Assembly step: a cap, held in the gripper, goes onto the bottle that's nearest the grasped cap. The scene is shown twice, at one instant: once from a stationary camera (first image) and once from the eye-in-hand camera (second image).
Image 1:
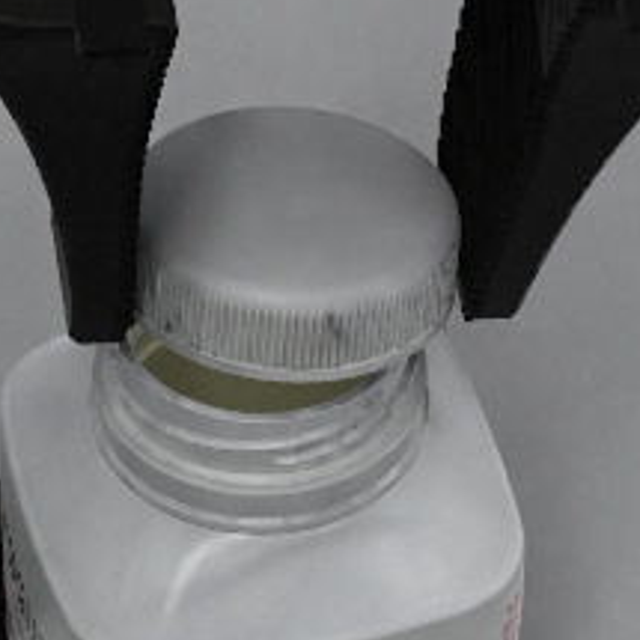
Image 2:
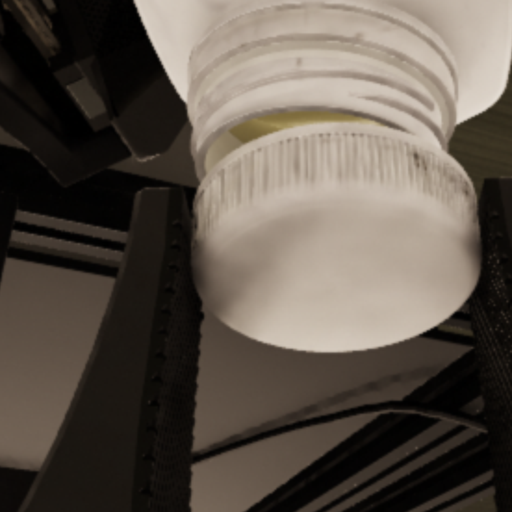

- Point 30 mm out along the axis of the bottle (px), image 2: (306, 376)
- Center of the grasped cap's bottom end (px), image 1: (285, 277)
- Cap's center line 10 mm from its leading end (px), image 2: (338, 275)
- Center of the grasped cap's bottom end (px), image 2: (335, 216)
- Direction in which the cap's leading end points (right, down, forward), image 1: [-0.08, 0.78, 0.62]
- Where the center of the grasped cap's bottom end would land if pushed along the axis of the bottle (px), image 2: (337, 180)
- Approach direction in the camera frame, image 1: [-0.03, 0.68, 0.73]
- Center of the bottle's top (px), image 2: (318, 177)
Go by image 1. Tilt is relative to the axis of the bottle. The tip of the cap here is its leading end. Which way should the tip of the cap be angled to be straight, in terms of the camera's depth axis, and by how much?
Away from the camera, 8.6°
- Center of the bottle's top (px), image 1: (261, 310)
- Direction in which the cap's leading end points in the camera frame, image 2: [-0.06, -0.80, 0.60]
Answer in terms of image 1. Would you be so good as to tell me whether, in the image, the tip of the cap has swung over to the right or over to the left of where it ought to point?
It has swung 3.1° over to the left.
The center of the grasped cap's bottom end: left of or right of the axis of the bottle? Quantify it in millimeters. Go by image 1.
2.8 mm right
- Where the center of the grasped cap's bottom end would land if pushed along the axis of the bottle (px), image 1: (284, 312)
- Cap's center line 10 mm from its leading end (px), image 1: (291, 208)
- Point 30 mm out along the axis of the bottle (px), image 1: (263, 125)
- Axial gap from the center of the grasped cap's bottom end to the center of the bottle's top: 5.8 mm
